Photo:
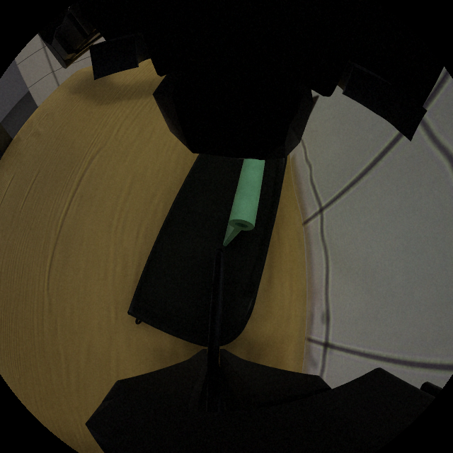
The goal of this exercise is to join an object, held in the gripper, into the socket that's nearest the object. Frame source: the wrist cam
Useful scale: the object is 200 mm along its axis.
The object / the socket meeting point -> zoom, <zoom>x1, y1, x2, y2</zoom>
<zoom>170, 200, 280, 310</zoom>
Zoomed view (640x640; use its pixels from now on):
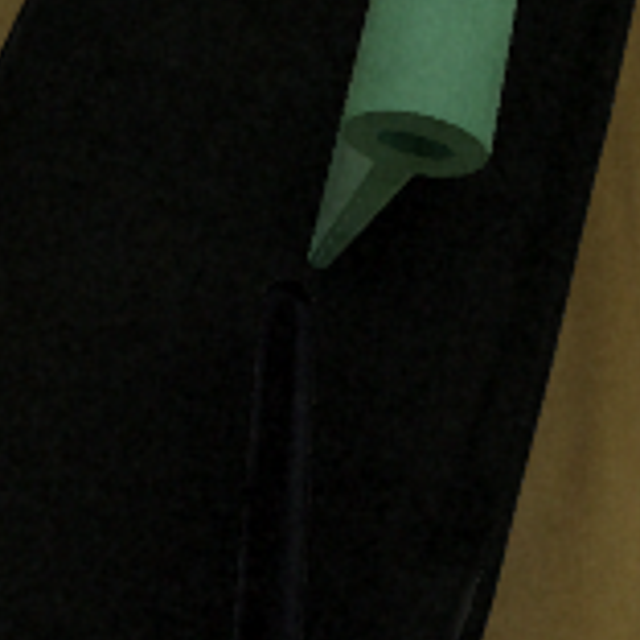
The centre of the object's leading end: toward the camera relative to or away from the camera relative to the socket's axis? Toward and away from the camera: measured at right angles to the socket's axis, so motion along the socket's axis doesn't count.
Away
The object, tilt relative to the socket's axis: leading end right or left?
Left
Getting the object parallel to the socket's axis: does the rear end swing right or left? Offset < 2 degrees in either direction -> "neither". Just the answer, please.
Left
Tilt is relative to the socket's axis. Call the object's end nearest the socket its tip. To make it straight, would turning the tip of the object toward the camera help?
No
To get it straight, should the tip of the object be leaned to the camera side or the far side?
Lean it 17° to the far side.
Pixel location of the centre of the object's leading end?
(289, 279)
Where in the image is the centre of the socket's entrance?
(414, 145)
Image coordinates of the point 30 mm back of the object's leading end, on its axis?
(266, 601)
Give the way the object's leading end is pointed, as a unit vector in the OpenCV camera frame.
[0.07, -0.99, 0.10]
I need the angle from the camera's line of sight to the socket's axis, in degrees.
66 degrees
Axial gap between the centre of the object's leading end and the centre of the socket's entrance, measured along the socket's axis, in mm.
12.9 mm
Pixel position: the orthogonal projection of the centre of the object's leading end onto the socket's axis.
(385, 283)
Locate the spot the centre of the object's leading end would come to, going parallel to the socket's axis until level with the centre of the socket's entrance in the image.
(321, 149)
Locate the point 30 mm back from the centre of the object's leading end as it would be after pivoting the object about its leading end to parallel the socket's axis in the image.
(208, 609)
